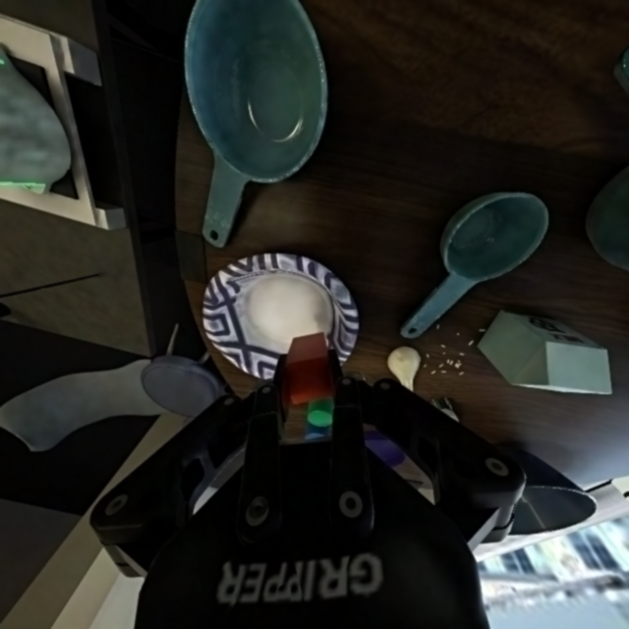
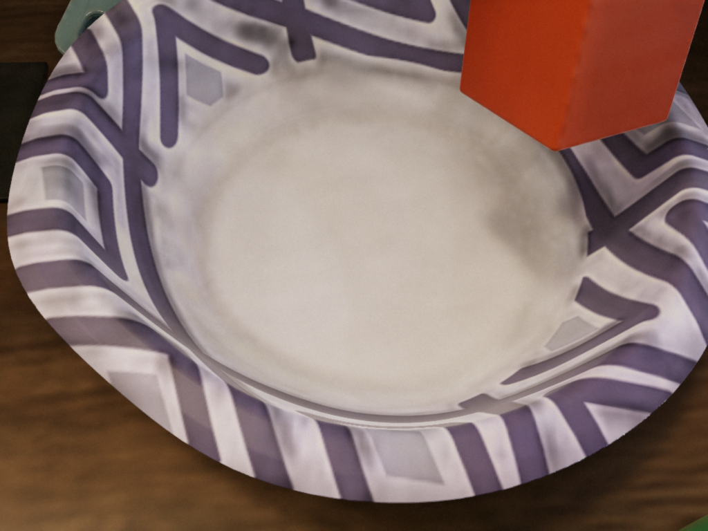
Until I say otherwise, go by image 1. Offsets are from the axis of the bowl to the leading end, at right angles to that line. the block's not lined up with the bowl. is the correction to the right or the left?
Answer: to the left

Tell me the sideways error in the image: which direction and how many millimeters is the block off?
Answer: Right, 34.0 mm

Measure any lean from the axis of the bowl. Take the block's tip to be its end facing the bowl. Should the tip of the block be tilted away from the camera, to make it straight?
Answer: No

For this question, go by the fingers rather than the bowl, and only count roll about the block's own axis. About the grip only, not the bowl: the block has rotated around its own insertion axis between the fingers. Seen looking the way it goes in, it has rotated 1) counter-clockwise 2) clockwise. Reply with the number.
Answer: 1

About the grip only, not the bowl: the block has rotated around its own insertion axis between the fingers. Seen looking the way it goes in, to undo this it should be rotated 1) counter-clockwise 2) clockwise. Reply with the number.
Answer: 2

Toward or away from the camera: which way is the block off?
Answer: Away from the camera
